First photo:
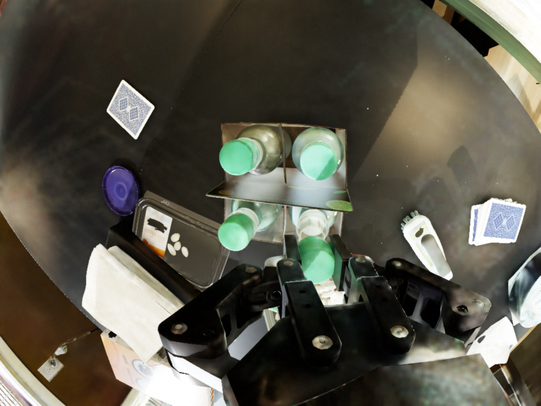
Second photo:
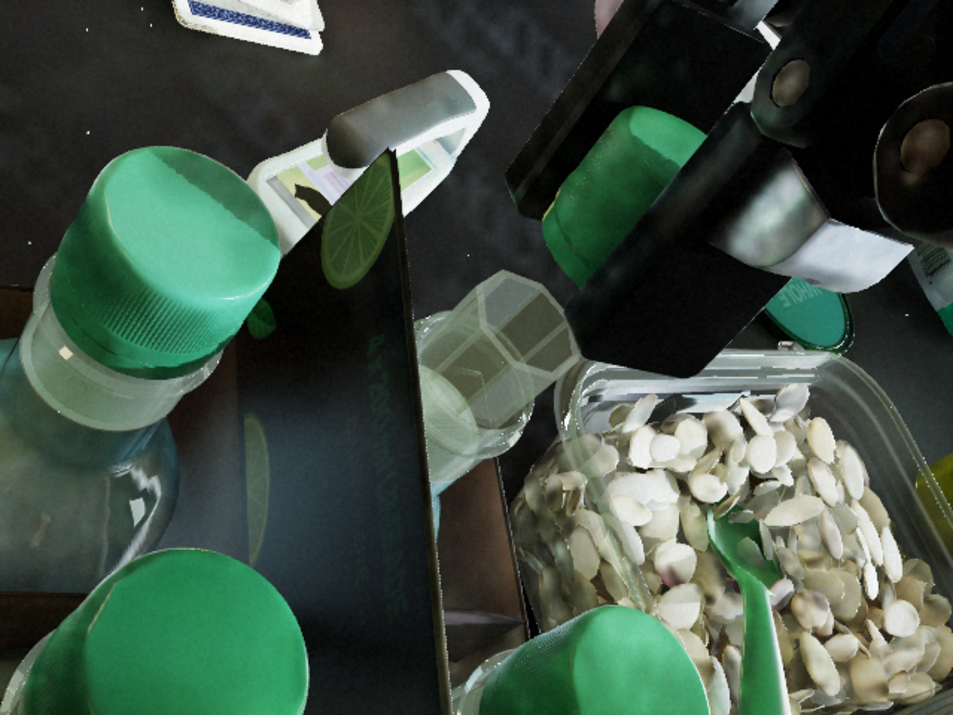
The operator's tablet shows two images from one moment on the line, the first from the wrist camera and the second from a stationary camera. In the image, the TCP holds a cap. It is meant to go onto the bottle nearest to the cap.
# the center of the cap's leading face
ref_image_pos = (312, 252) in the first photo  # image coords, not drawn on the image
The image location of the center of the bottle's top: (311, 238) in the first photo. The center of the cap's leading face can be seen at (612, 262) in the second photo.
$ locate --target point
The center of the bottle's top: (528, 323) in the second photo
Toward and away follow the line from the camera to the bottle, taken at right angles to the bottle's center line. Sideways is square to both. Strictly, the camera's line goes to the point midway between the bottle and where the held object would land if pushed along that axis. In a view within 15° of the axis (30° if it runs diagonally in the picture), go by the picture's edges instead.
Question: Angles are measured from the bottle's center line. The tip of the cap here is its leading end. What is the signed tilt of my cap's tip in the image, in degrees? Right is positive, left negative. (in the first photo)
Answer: -9°

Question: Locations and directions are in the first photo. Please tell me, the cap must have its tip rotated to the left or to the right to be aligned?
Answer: To the right.

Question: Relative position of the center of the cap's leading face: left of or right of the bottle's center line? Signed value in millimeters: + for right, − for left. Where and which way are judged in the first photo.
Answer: 1

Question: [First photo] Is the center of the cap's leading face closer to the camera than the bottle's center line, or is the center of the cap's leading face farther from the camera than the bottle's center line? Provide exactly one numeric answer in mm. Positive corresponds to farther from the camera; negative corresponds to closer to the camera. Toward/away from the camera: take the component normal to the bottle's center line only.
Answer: 3

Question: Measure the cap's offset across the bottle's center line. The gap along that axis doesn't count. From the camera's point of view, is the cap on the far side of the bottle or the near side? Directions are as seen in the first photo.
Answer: The far side

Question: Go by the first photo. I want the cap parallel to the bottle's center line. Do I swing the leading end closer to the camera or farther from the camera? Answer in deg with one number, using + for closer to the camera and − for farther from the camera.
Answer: 1

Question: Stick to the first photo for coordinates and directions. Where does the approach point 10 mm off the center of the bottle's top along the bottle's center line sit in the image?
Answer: (311, 244)

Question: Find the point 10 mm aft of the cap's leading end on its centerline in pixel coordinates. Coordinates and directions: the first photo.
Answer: (314, 259)

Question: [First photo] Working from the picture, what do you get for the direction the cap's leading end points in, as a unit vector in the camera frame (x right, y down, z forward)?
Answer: [0.01, -0.26, 0.97]

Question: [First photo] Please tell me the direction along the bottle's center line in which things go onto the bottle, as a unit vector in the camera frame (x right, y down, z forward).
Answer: [0.17, -0.27, 0.95]

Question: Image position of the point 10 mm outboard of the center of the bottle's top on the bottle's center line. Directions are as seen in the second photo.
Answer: (567, 288)

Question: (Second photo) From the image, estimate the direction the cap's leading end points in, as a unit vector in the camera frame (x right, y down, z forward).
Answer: [-0.50, 0.64, 0.59]

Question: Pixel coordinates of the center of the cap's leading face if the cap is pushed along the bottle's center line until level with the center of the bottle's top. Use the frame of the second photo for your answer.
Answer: (543, 323)

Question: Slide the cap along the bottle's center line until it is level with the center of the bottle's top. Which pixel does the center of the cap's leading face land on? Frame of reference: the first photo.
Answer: (312, 242)

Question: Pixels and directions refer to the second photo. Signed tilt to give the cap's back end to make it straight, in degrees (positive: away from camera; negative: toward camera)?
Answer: -5°

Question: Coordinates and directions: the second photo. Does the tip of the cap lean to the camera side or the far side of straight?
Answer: It leans to the camera side, by 5°.
